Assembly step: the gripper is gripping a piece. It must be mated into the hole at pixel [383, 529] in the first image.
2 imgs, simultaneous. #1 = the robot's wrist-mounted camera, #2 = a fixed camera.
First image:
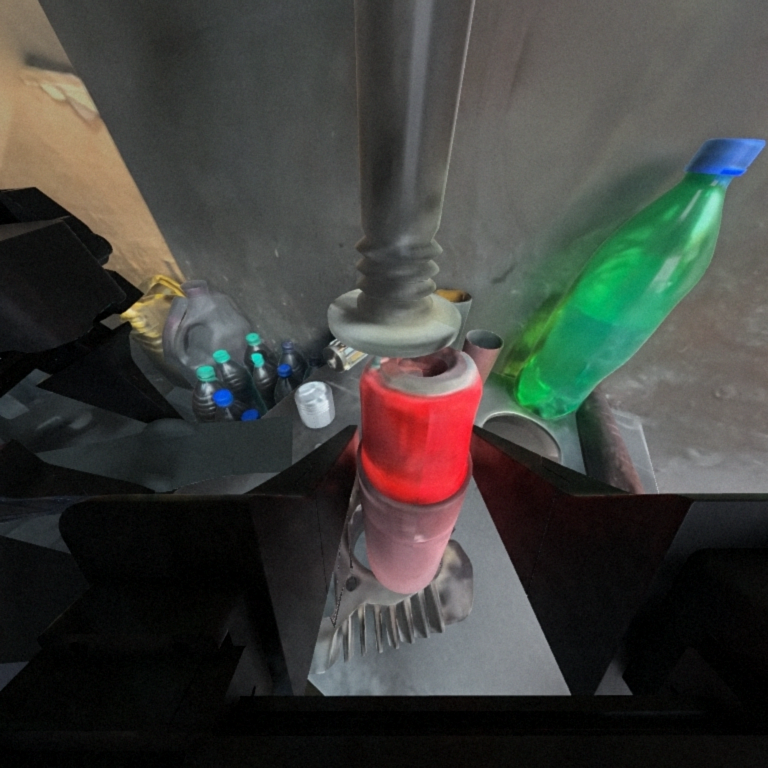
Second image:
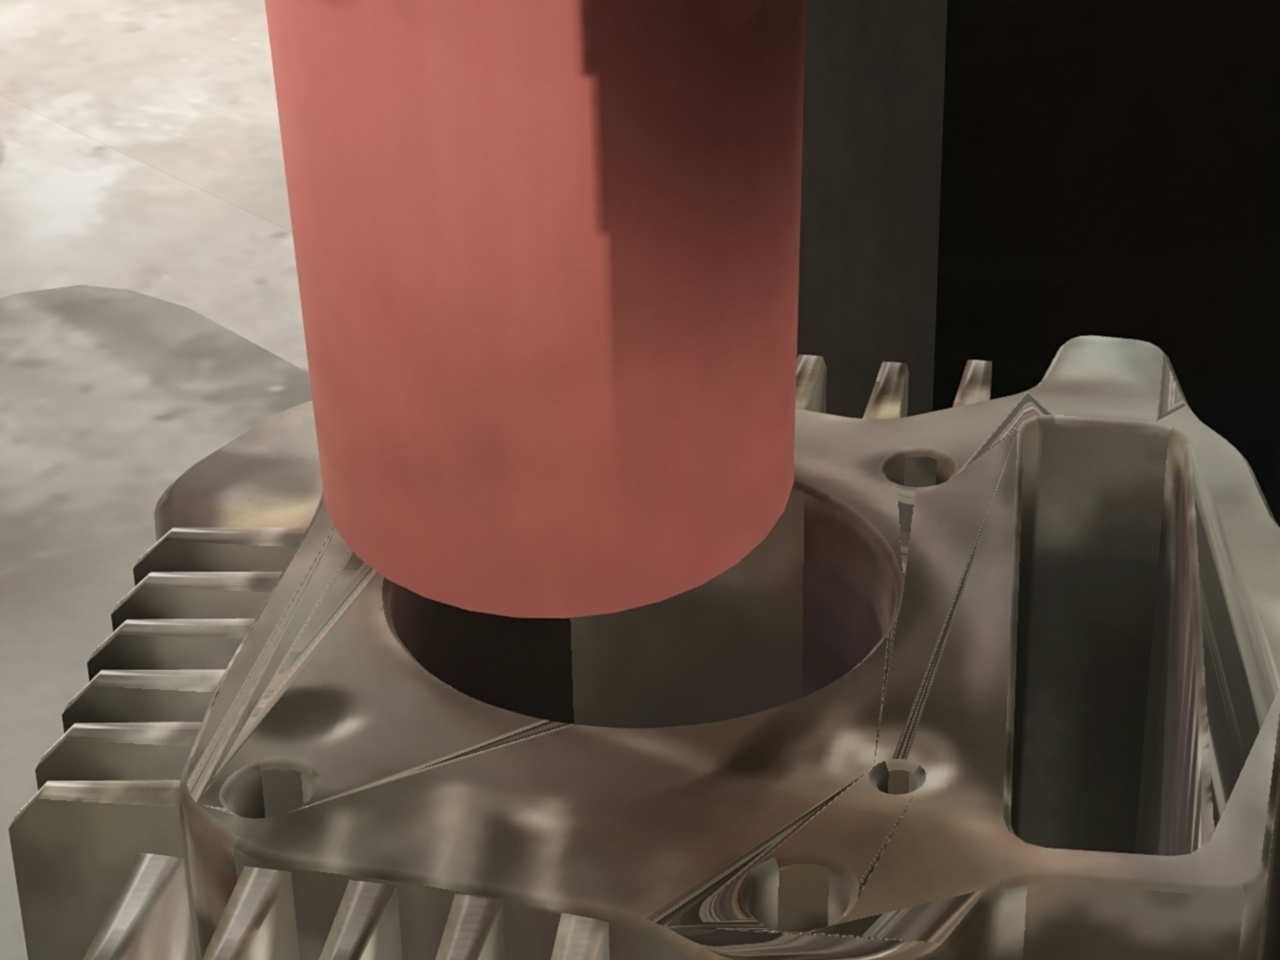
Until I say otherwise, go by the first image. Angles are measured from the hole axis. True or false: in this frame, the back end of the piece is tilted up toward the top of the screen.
True

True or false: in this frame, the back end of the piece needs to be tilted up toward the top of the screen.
False

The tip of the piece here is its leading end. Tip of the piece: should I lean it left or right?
Left.

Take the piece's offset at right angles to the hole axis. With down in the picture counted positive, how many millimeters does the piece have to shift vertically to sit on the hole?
-11.3 mm

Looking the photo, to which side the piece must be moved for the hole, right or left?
Left

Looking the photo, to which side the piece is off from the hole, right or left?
Right

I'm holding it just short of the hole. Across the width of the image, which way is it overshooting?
To the right.
